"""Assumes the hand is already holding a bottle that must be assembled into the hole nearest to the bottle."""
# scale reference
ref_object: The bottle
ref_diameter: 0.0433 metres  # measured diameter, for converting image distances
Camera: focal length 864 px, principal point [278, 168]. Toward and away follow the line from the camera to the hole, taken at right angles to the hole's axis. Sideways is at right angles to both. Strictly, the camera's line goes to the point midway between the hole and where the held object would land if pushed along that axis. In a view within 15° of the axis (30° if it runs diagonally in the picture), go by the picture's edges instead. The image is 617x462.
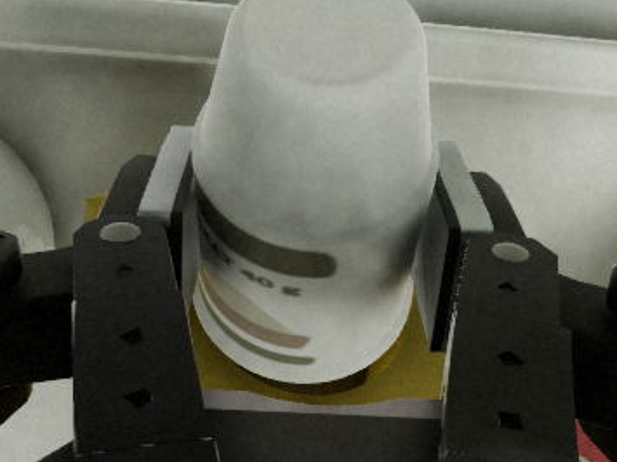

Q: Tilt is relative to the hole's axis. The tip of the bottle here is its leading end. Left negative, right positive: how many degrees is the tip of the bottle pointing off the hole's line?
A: 11.1°

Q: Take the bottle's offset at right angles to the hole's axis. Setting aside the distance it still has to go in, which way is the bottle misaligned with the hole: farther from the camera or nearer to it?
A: Nearer

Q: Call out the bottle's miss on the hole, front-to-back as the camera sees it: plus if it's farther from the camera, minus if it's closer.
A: -3.4 mm

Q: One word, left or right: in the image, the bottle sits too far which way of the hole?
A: left
